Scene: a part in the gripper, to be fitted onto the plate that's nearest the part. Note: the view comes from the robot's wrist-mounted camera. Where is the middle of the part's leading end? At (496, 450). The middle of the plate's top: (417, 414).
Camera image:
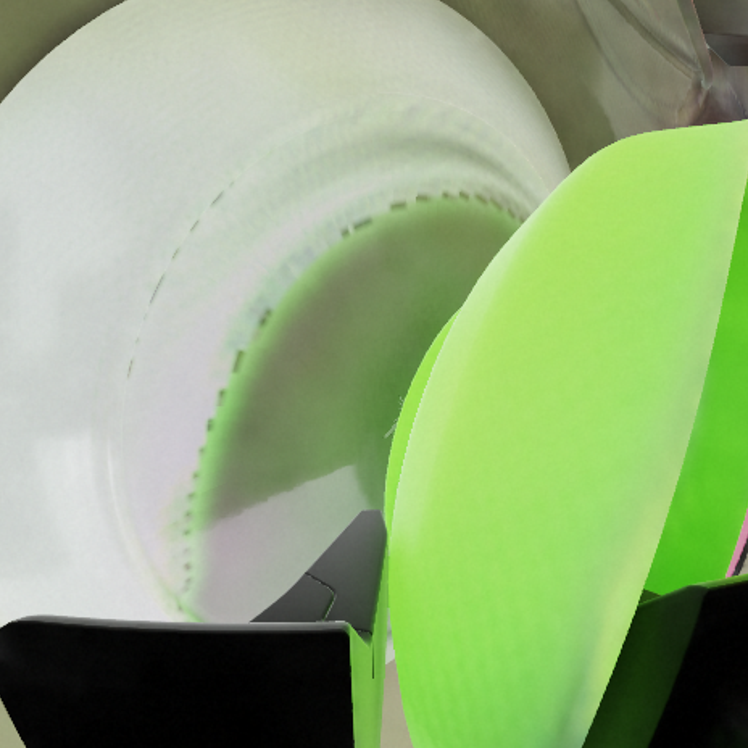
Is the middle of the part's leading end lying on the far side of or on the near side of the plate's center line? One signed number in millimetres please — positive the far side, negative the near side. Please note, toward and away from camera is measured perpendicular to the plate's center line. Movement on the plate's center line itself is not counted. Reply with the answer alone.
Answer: +20.1

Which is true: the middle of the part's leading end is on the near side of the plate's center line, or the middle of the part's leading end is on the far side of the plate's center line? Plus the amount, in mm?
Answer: Far side, 20.1 mm

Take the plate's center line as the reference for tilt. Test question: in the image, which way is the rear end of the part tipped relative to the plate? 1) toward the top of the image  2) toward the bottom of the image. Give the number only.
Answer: 1

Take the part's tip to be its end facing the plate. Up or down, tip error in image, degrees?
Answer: Down 6.6°

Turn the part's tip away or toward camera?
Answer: away

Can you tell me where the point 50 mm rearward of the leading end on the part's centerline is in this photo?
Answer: (681, 507)

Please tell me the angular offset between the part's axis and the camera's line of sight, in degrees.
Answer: 61.2°

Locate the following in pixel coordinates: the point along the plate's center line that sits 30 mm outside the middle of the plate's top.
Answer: (513, 457)

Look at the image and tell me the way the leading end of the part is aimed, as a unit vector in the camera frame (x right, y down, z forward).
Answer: [-0.70, -0.23, 0.68]

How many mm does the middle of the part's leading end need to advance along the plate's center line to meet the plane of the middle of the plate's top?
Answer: 12.3 mm

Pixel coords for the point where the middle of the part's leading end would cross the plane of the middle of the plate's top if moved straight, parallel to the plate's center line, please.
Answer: (462, 434)
